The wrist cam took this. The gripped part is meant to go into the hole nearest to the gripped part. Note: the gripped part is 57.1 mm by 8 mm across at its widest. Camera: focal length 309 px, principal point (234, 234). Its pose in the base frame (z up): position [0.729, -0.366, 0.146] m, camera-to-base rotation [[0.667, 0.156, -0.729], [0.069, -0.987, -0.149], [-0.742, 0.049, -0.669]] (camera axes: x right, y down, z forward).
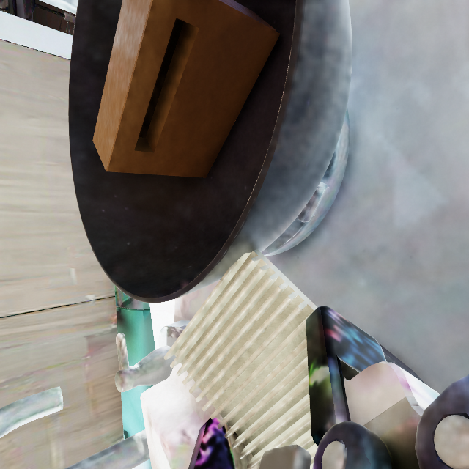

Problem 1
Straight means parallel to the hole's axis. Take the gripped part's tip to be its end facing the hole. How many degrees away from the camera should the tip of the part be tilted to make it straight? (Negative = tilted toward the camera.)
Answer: 7°

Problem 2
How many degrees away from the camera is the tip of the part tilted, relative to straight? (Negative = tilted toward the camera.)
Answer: -7°

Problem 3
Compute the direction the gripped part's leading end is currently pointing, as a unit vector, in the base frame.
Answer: [-0.80, 0.56, 0.24]

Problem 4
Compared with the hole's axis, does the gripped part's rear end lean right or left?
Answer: right

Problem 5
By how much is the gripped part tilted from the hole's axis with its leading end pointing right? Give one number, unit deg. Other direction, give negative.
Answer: -13

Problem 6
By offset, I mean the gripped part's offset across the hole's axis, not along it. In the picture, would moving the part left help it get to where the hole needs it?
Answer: No

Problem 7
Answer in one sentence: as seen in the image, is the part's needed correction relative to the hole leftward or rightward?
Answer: Its needed correction is rightward.

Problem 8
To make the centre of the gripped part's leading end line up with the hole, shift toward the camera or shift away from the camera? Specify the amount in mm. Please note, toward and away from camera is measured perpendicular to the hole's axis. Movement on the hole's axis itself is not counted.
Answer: toward, 18.6 mm

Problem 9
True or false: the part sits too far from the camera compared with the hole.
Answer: True

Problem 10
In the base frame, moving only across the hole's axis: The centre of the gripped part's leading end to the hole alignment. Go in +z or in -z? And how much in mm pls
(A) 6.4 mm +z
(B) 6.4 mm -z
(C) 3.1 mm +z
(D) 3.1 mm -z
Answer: B

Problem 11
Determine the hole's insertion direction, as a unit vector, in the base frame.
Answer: [-0.78, 0.63, 0.00]

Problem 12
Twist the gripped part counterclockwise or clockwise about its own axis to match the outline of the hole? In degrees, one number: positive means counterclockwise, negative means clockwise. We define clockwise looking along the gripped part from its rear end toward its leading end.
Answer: 10
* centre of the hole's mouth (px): (163, 95)
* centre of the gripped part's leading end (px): (204, 306)
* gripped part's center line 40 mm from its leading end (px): (287, 401)
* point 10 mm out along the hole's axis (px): (171, 108)
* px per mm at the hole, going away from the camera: 2.1
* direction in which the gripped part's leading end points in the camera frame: [-0.67, -0.66, 0.34]
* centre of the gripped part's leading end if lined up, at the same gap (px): (266, 245)
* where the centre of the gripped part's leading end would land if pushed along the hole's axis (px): (128, 154)
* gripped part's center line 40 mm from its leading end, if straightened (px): (263, 423)
